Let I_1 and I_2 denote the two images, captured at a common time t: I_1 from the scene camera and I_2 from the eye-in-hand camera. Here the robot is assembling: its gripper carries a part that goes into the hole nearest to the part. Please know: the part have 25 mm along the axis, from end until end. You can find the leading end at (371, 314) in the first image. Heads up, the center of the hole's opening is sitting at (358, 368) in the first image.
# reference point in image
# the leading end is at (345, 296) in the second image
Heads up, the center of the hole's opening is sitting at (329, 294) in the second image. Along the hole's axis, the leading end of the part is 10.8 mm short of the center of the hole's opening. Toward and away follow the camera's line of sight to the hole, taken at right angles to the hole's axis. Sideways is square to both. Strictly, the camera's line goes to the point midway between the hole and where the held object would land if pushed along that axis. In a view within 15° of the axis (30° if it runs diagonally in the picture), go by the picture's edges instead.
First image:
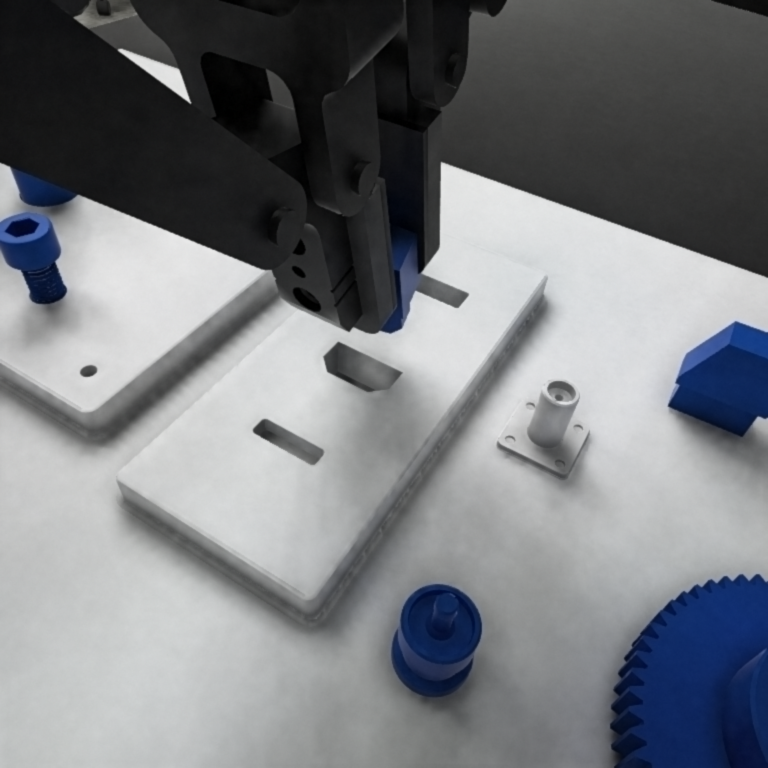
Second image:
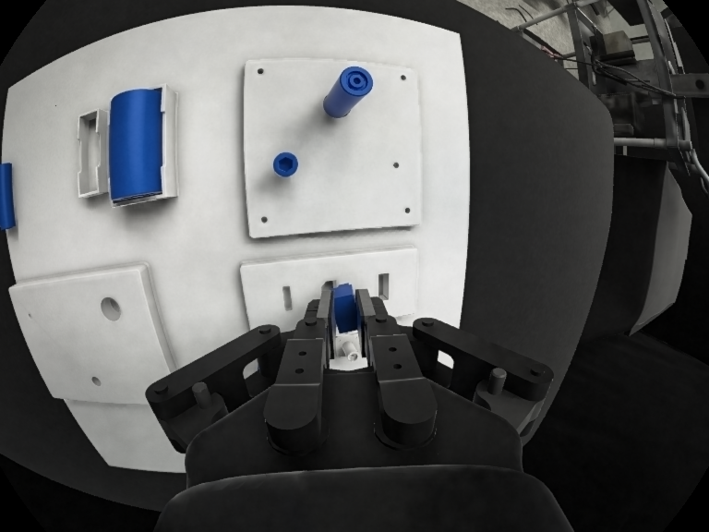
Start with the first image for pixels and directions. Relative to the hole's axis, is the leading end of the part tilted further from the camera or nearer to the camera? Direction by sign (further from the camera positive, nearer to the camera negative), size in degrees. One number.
11

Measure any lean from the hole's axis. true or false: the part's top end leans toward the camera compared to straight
true

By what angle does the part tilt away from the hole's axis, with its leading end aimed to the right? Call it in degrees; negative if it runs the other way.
7

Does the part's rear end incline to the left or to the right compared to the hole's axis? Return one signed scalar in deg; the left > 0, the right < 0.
7

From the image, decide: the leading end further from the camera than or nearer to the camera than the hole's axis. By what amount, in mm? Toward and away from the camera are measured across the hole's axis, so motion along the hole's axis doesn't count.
further, 8 mm

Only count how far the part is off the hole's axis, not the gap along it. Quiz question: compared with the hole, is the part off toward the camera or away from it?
Away from it

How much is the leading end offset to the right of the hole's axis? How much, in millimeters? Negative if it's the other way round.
2

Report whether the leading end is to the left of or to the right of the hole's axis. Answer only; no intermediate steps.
right

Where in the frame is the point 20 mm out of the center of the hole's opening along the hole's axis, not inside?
(361, 305)

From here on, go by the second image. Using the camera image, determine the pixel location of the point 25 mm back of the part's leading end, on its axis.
(345, 314)

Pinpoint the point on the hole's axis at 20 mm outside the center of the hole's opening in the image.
(335, 307)

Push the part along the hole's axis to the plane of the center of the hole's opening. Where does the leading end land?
(340, 290)

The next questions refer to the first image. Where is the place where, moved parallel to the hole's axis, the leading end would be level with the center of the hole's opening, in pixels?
(369, 346)
